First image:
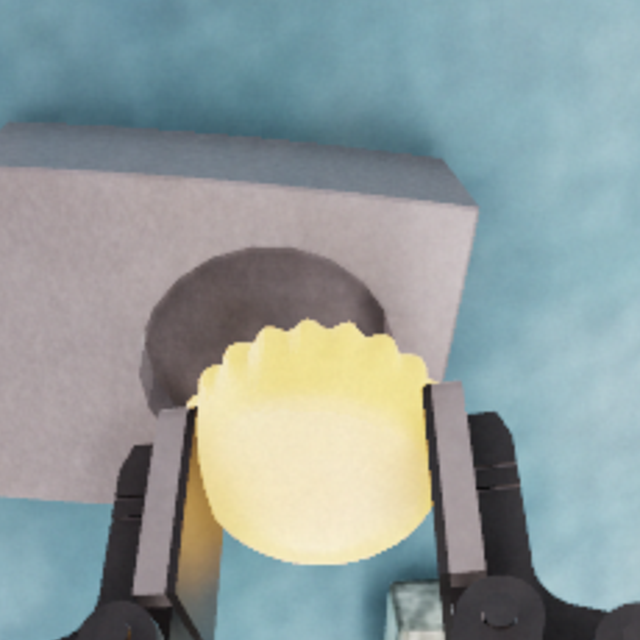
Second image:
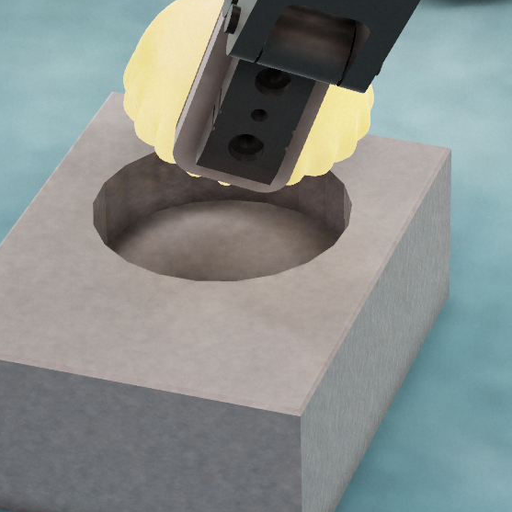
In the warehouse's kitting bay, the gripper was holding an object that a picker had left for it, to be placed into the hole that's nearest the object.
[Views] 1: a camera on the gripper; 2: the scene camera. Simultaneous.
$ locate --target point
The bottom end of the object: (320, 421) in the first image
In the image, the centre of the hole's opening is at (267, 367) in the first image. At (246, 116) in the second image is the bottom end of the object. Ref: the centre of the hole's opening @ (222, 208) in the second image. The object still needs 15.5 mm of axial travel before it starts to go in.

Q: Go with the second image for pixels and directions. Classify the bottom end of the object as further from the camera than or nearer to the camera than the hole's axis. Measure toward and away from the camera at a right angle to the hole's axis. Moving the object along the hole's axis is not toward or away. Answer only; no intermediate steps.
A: Further

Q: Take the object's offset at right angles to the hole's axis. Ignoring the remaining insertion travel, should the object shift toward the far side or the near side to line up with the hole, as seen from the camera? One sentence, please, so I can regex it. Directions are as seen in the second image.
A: It should shift toward the near side.

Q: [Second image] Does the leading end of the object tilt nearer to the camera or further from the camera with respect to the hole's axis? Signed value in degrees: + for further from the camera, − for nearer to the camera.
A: 8

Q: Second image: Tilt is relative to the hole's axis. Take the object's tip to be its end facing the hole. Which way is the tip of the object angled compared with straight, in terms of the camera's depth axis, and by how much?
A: Away from the camera, 8°

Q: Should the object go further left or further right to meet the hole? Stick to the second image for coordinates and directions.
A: left

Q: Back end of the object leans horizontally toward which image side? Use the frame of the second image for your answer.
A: Right
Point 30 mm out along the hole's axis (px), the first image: (273, 453)
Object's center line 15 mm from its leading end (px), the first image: (317, 478)
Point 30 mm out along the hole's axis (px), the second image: (217, 71)
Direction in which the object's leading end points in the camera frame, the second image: [-0.11, 0.73, 0.67]
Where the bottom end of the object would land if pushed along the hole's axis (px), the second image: (247, 186)
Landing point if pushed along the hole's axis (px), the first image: (313, 380)
